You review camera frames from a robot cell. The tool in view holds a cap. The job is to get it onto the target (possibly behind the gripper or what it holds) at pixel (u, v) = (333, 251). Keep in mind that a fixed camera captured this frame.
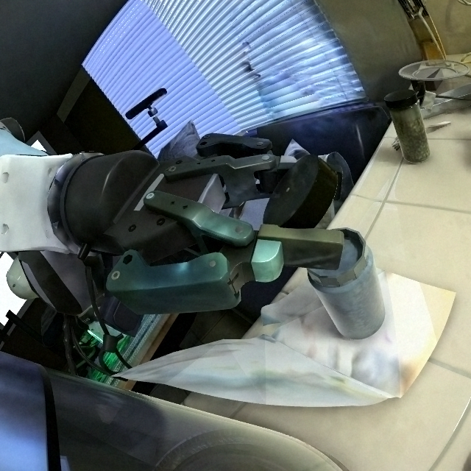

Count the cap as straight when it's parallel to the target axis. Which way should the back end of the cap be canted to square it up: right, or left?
It should be canted right.

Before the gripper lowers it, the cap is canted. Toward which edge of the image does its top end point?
Left

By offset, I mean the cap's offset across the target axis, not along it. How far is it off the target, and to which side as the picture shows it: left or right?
2.0 mm to the left

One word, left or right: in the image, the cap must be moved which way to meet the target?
right

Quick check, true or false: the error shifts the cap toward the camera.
False

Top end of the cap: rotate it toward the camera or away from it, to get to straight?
Toward

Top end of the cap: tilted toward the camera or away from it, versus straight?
Away

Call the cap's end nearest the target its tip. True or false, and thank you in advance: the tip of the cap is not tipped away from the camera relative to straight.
True
